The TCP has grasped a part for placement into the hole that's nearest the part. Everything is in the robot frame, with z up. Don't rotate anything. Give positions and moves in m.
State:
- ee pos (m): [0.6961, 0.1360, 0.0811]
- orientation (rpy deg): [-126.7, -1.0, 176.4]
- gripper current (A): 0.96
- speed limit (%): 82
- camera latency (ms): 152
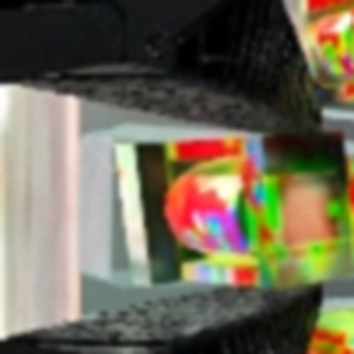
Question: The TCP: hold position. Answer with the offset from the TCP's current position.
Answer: [0.0000, 0.0000, 0.0000]

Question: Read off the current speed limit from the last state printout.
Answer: 82%
